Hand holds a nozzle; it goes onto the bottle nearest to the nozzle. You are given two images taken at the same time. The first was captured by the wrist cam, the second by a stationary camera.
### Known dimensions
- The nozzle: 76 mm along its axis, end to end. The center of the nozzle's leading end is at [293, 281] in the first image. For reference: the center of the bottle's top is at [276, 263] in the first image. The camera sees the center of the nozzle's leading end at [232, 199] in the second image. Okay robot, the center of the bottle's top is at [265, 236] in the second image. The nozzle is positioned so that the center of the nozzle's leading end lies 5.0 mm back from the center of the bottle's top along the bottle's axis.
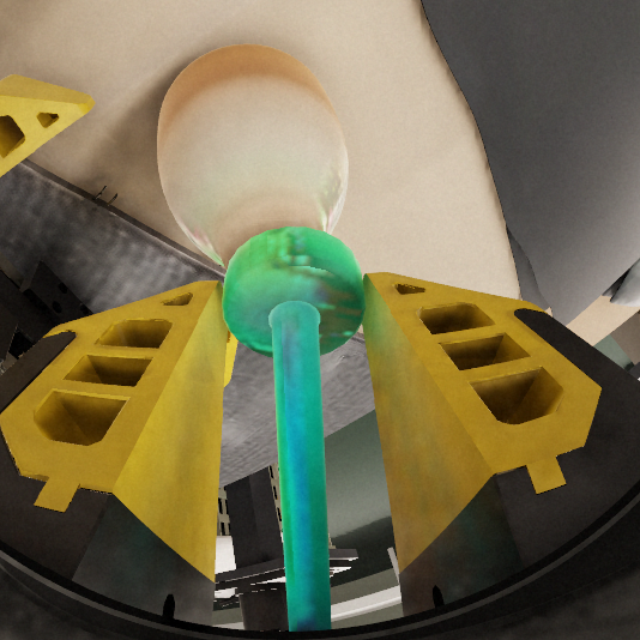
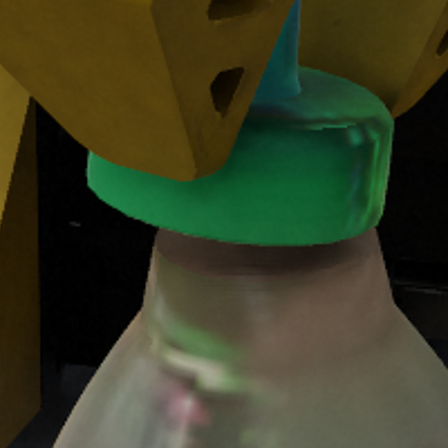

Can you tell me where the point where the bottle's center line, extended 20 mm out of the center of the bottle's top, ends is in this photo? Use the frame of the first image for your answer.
[291, 325]
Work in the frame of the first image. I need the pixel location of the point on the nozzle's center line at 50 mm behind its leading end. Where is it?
[298, 477]
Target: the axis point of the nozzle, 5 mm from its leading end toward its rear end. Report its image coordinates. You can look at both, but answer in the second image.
[238, 155]
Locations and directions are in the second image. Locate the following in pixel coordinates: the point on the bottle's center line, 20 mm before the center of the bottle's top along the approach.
[260, 63]
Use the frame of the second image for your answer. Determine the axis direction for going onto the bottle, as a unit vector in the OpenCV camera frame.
[0.08, 0.92, 0.39]
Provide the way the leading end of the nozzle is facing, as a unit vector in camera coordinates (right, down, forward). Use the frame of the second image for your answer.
[-0.09, 0.94, 0.32]
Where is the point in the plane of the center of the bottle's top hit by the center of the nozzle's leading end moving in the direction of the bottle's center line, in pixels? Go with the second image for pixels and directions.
[233, 242]
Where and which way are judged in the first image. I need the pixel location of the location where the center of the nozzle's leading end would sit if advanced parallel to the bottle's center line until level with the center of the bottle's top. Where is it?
[289, 267]
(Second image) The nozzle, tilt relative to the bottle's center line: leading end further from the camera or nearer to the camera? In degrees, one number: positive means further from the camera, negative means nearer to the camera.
-5
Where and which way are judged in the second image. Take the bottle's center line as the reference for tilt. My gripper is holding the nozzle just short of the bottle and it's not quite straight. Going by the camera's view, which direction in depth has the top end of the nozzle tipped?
Away from the camera
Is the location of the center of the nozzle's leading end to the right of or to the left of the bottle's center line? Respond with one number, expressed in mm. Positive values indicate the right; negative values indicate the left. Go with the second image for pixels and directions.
-3.4
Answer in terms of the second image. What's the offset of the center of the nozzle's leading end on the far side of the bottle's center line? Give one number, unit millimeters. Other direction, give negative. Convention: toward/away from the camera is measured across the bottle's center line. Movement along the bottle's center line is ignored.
-1.4
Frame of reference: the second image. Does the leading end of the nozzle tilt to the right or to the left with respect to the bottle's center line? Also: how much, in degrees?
left, 9°
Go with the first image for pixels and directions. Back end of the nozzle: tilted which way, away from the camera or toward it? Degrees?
Toward the camera, 6°
